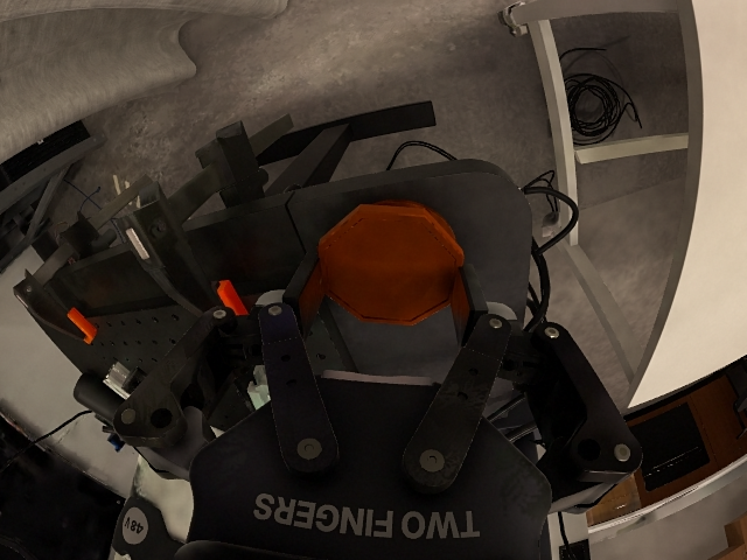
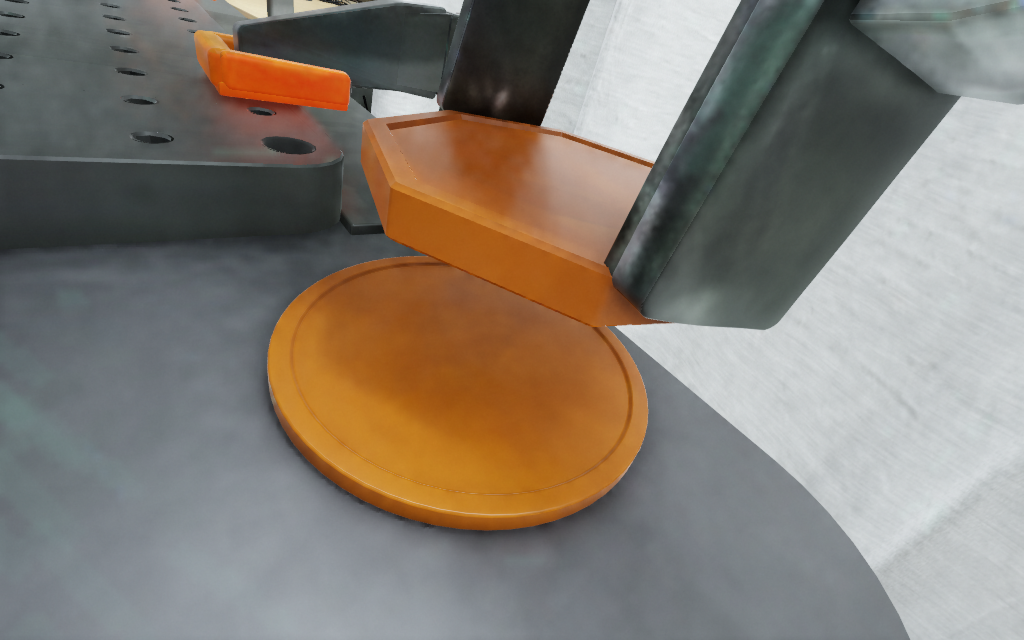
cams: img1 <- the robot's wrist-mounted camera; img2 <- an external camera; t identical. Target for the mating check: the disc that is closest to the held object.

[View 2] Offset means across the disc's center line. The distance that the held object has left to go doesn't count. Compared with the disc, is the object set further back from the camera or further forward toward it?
Further back
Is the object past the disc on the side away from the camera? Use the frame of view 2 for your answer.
Yes
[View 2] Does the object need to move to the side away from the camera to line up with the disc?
No
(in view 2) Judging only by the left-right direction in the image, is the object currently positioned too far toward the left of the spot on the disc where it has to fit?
No
